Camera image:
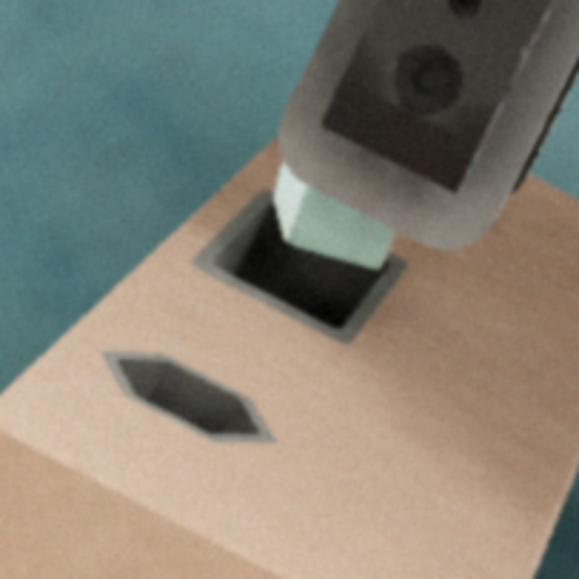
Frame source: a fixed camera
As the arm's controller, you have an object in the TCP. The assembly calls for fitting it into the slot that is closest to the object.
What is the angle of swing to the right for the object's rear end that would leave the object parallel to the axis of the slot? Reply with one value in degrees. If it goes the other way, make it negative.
9
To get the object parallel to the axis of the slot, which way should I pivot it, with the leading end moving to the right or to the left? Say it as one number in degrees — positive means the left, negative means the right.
9
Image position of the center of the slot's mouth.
(304, 262)
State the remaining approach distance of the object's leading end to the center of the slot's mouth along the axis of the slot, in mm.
4 mm
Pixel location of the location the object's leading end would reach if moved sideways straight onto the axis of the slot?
(321, 229)
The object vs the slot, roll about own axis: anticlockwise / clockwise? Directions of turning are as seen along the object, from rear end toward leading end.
anticlockwise
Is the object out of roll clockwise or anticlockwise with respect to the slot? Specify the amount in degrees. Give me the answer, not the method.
anticlockwise, 13°
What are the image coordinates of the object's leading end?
(325, 231)
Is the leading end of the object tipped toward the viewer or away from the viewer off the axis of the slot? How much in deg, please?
toward, 4°
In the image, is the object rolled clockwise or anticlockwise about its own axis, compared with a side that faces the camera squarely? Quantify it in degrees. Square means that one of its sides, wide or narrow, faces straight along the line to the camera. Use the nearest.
anticlockwise, 7°
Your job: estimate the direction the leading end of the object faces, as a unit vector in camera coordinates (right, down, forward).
[-0.30, 0.95, 0.14]
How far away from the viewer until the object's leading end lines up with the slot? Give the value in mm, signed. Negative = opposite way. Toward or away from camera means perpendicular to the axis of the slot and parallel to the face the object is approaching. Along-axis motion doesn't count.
0
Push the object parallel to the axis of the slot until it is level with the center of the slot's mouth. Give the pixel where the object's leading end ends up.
(309, 265)
